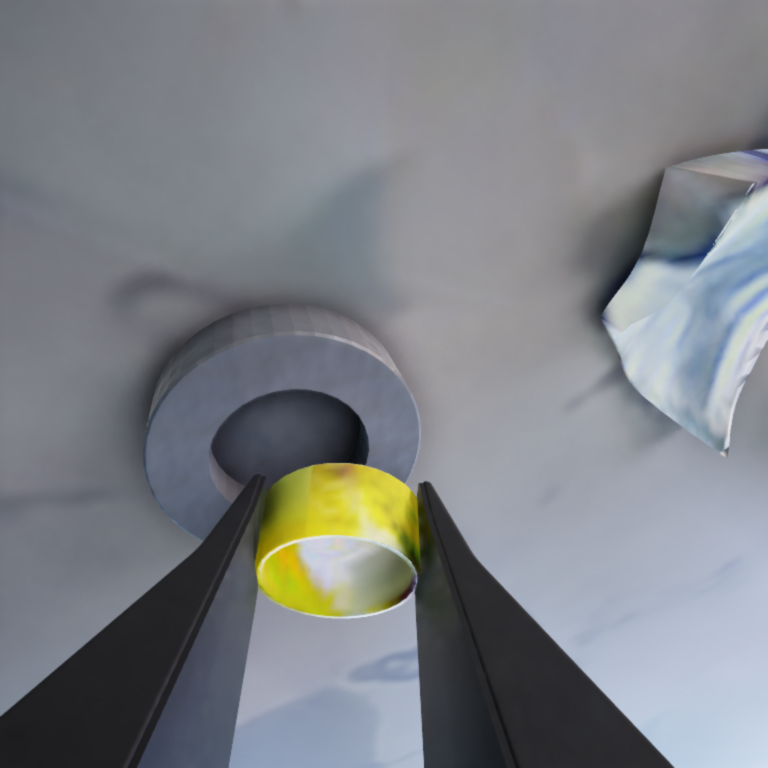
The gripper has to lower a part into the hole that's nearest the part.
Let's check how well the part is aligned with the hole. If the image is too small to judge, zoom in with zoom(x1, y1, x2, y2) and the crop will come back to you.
zoom(110, 280, 480, 650)
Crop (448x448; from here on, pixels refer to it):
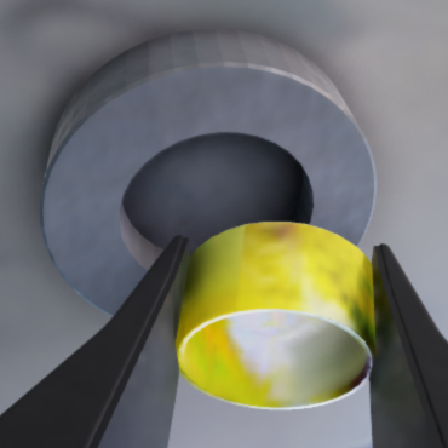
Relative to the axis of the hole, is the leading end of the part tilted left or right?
Right
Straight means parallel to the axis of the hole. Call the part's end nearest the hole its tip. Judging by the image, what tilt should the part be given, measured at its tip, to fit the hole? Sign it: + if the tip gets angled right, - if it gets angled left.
-15°
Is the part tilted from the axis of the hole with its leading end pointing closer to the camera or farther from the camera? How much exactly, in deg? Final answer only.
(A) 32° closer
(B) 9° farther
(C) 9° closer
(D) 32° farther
C
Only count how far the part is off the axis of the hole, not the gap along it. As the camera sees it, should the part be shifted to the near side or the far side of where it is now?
the near side
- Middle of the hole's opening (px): [220, 215]
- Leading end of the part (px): [281, 280]
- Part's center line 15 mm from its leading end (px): [276, 349]
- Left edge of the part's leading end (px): [186, 284]
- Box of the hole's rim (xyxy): [119, 132, 313, 287]
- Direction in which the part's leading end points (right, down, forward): [0.00, -0.65, 0.76]
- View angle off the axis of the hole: 38°
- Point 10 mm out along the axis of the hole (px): [225, 245]
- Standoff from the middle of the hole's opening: 17.6 mm
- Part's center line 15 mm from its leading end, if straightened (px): [296, 338]
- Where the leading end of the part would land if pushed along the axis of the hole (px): [266, 226]
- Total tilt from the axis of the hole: 18°
